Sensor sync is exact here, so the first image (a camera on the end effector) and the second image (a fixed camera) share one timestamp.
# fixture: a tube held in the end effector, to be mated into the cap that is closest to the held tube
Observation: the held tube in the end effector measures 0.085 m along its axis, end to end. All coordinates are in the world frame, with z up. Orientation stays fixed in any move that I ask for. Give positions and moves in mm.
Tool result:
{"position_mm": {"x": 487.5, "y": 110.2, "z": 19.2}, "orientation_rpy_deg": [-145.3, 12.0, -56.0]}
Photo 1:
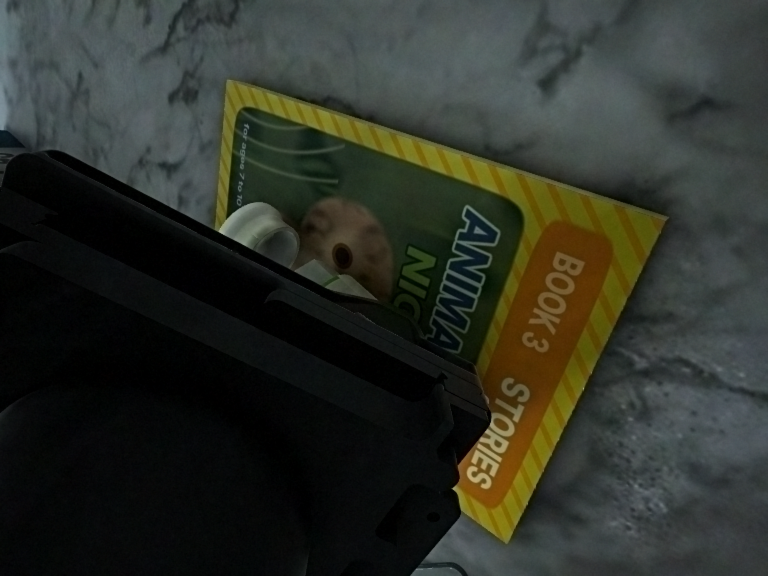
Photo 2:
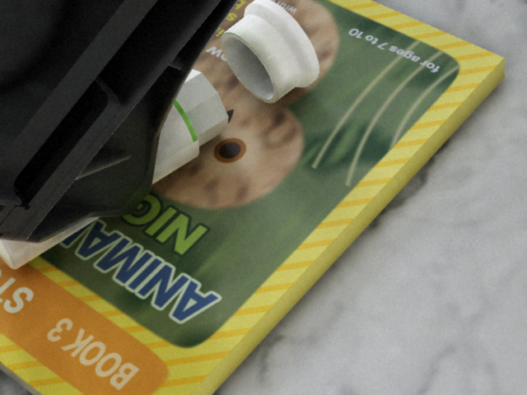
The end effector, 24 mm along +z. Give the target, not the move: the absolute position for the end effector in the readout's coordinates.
{"x": 487.5, "y": 110.2, "z": 43.2}
